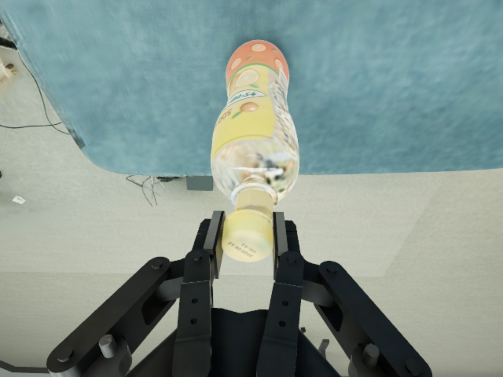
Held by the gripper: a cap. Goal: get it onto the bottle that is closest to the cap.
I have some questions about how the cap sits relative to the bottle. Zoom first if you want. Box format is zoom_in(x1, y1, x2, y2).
zoom_in(220, 180, 320, 280)
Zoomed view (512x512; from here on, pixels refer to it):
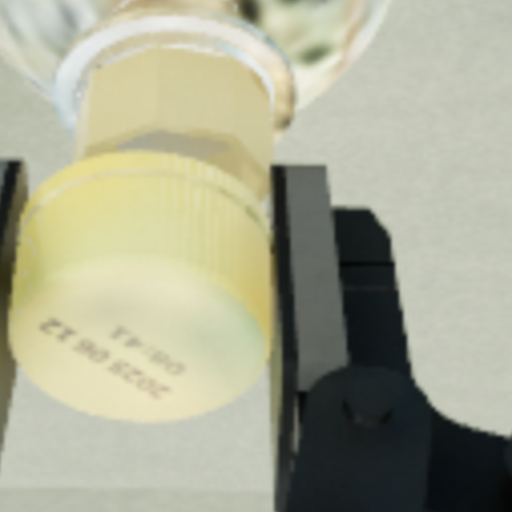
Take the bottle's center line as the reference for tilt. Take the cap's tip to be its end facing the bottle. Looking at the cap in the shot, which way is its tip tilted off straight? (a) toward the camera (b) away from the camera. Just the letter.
b
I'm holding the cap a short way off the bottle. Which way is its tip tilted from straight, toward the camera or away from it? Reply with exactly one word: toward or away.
away
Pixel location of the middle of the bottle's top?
[171, 187]
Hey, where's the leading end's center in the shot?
[145, 238]
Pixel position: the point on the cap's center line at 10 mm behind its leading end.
[141, 303]
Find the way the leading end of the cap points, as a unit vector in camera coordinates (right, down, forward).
[0.04, -0.67, 0.74]
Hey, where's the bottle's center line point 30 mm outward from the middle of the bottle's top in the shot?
[164, 401]
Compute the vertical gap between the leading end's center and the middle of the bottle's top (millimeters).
7.6
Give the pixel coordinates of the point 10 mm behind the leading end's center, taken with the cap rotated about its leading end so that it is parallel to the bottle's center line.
[142, 307]
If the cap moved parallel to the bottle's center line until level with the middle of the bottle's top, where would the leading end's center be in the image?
[148, 188]
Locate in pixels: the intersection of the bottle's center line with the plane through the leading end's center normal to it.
[170, 237]
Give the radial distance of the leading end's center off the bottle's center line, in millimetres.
2.9
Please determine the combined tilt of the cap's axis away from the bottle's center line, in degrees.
4
